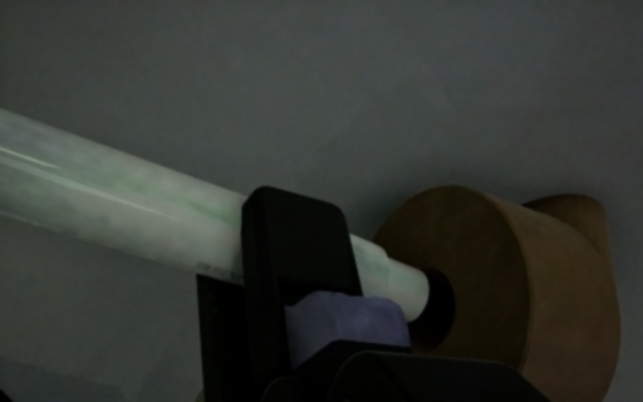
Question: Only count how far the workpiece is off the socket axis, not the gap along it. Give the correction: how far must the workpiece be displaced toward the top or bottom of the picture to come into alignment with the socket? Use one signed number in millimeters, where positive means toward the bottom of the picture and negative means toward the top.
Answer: +2.4 mm
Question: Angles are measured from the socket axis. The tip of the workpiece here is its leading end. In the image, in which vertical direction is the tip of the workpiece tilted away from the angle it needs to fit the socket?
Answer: Down
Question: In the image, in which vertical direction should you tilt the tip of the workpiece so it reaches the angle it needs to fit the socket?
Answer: Up
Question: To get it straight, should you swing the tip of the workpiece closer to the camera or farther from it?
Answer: farther
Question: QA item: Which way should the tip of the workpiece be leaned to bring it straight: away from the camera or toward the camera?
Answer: The tip should be leaned 4° away from the camera.
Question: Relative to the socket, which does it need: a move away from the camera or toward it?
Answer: toward
